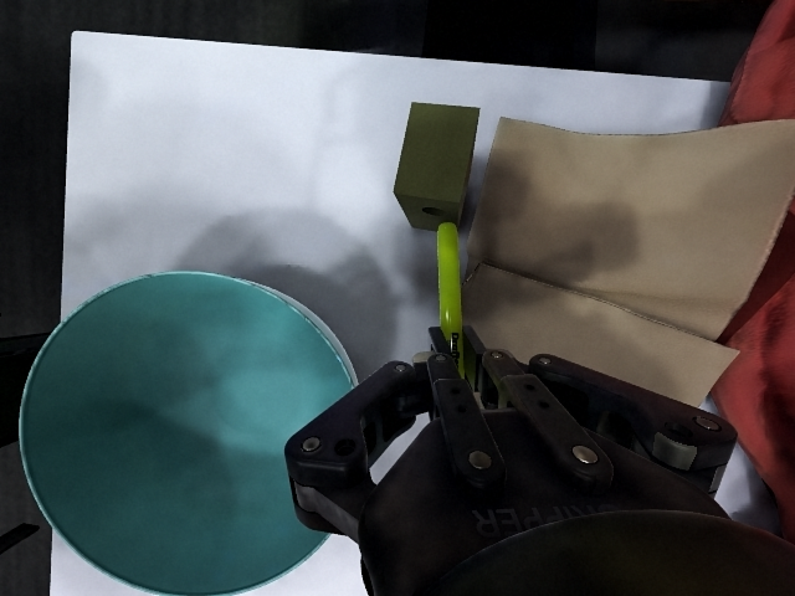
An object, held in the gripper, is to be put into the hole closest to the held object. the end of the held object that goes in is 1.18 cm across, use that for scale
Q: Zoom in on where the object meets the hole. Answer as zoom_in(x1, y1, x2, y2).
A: zoom_in(380, 180, 510, 310)
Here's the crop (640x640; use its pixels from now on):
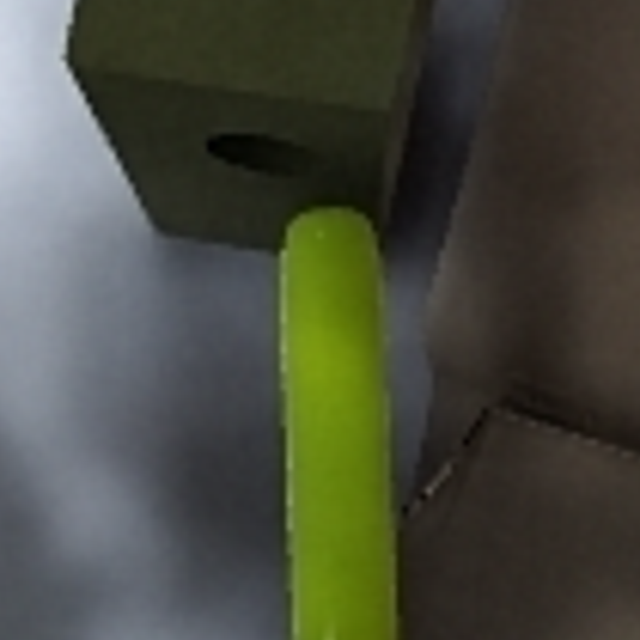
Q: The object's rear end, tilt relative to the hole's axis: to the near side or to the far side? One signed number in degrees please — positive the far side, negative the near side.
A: 0
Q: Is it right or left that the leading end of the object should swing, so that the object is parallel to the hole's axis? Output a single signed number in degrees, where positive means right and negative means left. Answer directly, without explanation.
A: 15
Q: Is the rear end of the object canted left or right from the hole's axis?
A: right
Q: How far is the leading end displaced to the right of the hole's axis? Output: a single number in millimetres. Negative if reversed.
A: 8.2
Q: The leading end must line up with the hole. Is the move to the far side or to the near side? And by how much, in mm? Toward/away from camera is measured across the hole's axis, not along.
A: Hard to tell from this view: probably between 11.0 mm to the near side and 1.0 mm to the near side. A closer look or another angle would help.
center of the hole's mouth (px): [266, 155]
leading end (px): [327, 214]
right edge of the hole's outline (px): [327, 167]
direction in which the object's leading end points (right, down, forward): [-0.05, -1.00, 0.00]
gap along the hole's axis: 3.6 mm
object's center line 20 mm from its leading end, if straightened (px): [291, 383]
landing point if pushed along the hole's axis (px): [334, 184]
